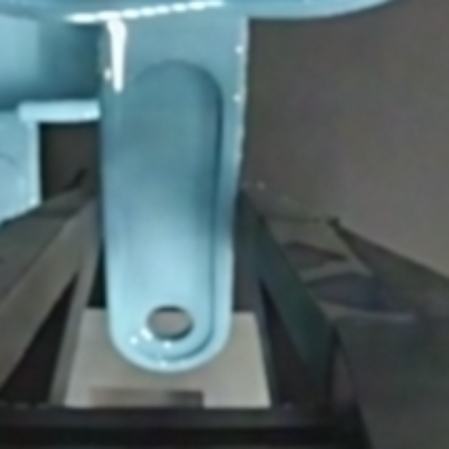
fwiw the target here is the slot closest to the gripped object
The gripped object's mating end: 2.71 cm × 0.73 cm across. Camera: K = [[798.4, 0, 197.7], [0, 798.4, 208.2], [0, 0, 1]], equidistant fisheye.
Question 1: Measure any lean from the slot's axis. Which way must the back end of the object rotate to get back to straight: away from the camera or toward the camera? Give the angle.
Away from the camera, 4°
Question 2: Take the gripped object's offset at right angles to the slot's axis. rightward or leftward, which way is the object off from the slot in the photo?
rightward
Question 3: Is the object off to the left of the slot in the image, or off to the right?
It's off to the right.
